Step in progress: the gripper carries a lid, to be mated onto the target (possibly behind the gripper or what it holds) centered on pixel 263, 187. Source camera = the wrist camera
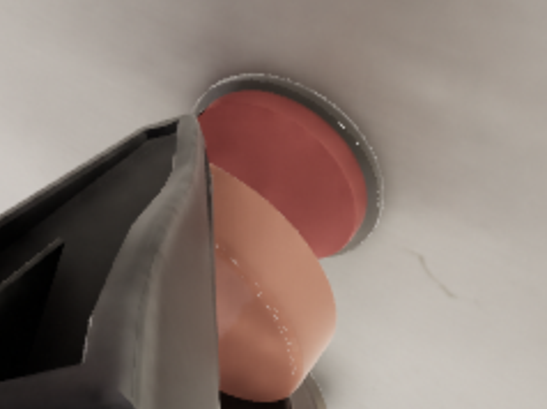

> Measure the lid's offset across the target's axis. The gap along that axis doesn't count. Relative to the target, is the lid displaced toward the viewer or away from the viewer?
Toward the viewer

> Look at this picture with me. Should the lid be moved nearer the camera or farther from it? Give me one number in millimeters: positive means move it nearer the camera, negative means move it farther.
-7.6 mm

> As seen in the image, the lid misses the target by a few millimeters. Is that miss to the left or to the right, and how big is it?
To the right, 2.7 mm

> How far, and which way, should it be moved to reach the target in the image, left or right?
2.7 mm left

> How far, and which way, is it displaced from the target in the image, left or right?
2.7 mm right
